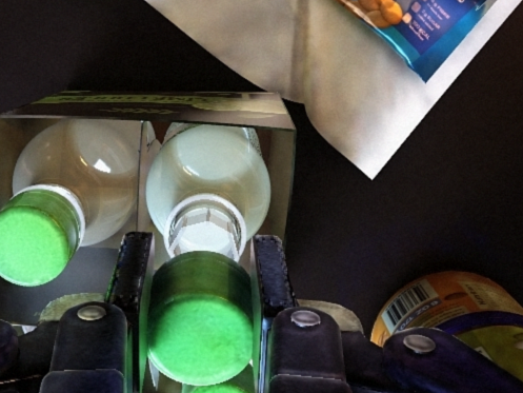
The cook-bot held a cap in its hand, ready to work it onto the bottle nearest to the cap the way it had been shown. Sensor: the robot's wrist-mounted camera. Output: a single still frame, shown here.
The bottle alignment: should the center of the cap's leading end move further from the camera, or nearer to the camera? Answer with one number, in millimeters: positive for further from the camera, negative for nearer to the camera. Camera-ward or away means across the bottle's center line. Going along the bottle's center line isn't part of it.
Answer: 2.6
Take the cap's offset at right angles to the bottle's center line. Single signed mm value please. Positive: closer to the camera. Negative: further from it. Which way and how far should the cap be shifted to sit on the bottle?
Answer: -2.6
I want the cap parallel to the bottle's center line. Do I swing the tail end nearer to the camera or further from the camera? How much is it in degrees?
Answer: nearer, 9°
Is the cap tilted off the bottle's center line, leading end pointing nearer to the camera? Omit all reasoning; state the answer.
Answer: yes
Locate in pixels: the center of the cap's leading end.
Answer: (201, 297)
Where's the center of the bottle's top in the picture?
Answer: (203, 254)
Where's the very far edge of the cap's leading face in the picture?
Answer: (198, 342)
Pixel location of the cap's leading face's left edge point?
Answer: (147, 294)
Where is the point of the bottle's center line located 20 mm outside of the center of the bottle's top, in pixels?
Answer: (201, 280)
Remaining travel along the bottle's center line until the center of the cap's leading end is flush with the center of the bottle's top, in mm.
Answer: 36.8 mm
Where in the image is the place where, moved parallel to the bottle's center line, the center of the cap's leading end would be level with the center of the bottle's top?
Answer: (205, 246)
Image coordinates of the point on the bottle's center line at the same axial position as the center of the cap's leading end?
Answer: (200, 307)
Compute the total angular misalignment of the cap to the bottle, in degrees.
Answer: 9°
